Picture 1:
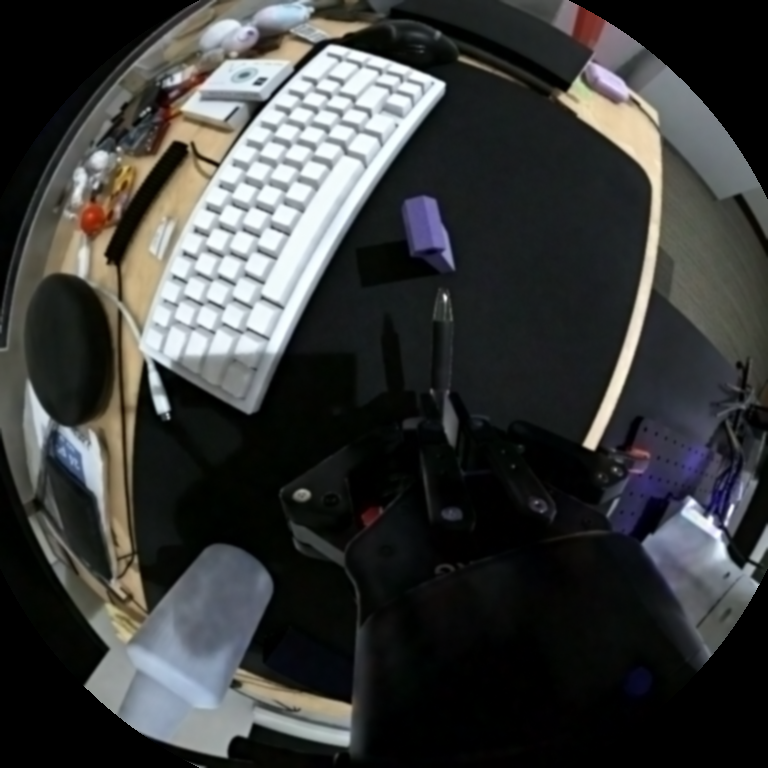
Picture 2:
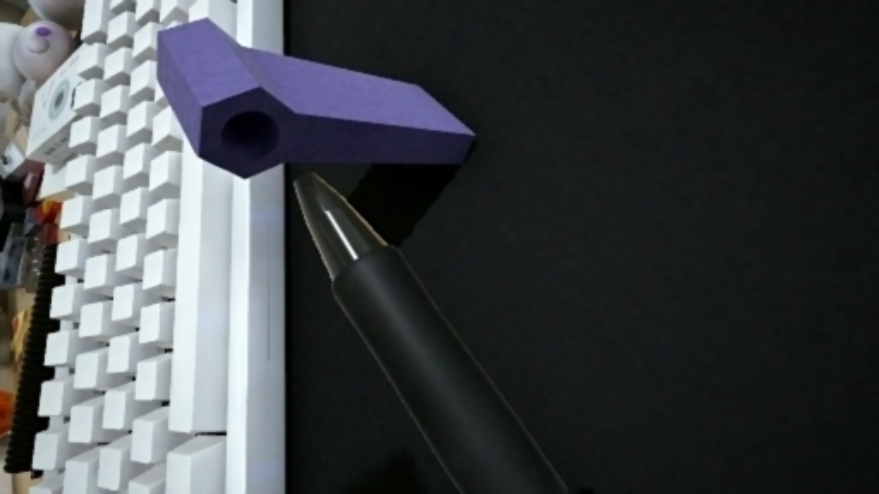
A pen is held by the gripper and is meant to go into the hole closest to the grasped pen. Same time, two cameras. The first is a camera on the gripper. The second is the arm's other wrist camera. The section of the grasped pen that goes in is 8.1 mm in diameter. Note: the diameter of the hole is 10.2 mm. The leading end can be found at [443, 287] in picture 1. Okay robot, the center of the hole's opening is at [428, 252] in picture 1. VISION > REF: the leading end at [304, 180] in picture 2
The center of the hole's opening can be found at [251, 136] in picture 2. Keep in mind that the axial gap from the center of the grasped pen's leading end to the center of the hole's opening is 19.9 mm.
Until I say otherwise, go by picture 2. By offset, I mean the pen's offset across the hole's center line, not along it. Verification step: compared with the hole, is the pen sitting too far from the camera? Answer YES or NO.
NO

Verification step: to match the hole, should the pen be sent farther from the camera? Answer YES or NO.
YES

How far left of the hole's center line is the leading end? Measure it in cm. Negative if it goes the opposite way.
-0.31

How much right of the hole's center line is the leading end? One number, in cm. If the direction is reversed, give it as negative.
0.31

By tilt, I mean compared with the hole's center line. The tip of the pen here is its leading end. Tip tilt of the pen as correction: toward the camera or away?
As correction, the tip should be tilted 15° away from the camera.

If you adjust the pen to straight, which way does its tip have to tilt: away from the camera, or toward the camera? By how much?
Away from the camera, 15 degrees
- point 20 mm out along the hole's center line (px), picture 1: [435, 289]
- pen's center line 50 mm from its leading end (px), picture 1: [440, 378]
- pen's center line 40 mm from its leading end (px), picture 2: [459, 404]
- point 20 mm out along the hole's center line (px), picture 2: [296, 203]
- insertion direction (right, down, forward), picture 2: [-0.58, -0.67, 0.47]
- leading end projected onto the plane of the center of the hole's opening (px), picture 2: [258, 114]
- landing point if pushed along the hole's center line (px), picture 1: [436, 251]
